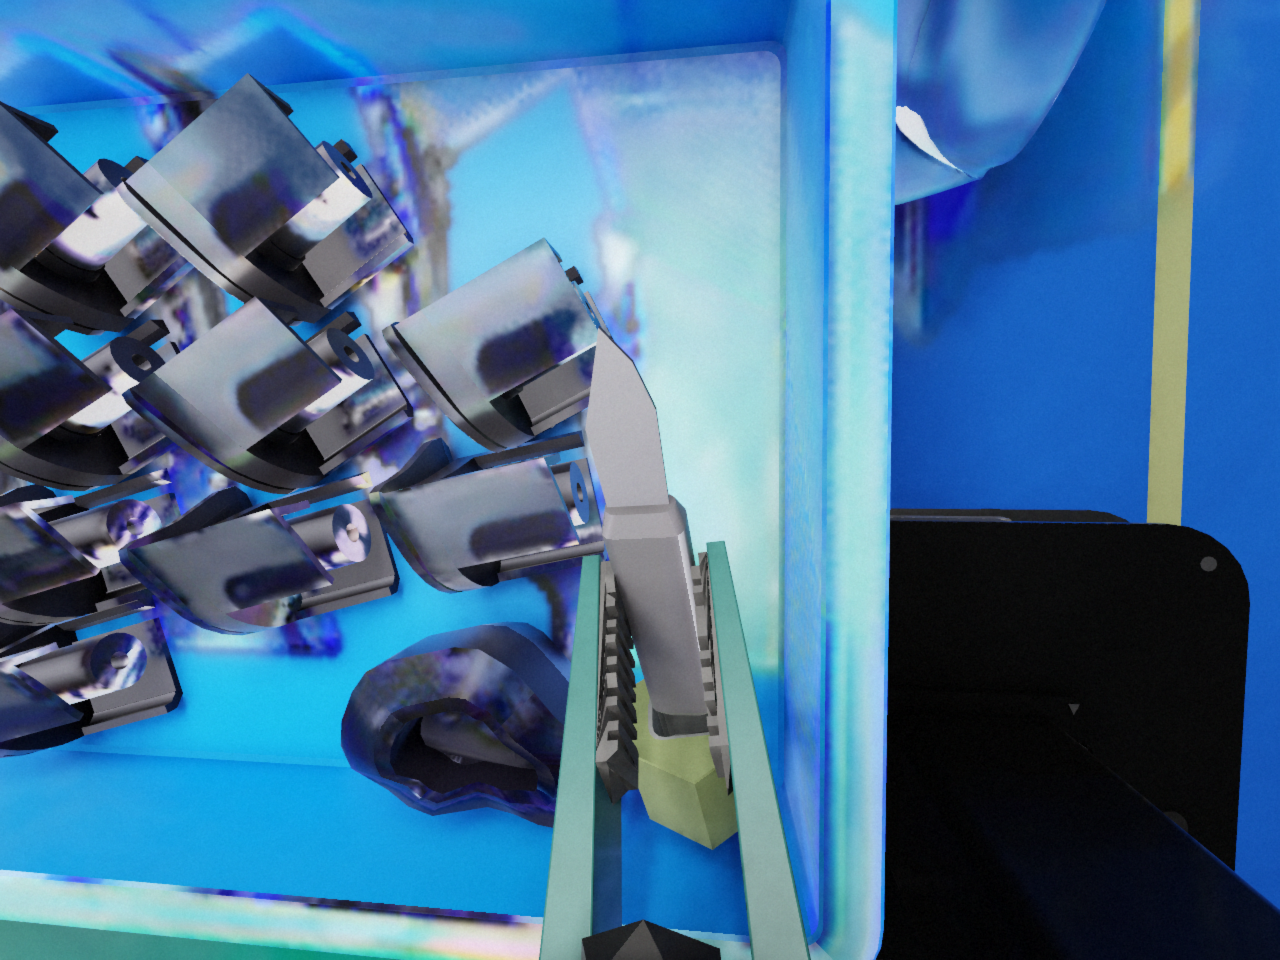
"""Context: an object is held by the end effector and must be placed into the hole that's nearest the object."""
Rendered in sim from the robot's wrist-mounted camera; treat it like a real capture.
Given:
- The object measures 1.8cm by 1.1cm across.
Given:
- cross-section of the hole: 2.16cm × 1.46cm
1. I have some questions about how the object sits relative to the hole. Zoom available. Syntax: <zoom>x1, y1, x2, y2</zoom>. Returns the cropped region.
<zoom>510, 490, 830, 810</zoom>
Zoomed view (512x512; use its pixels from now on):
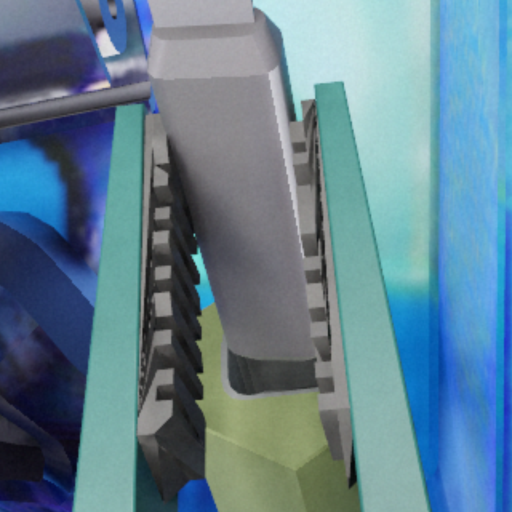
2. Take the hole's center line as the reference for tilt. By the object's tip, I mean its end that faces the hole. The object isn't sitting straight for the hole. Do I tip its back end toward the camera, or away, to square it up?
Away
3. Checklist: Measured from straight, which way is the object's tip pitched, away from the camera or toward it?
The tip is pitched 5° away from the camera.
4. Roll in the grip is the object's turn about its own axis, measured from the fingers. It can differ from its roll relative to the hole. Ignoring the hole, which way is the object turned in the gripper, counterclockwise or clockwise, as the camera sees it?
It's turned clockwise in the gripper.
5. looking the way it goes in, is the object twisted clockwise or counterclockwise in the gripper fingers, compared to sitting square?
clockwise
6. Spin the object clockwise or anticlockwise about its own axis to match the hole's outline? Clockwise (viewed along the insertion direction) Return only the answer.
anticlockwise
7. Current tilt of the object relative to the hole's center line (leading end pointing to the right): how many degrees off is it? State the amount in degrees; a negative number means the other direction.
-1
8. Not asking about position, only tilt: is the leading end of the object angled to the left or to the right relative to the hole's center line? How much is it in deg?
left, 1°
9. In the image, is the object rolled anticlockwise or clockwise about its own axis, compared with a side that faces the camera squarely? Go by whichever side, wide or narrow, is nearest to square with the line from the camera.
clockwise
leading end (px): [281, 339]
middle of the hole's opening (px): [286, 353]
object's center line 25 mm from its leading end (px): [262, 256]
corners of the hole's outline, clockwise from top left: [227, 326], [342, 312], [351, 383], [228, 397]
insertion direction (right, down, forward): [0.20, 0.82, 0.54]
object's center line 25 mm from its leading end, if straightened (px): [257, 245]
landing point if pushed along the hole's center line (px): [284, 352]
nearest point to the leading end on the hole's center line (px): [283, 340]
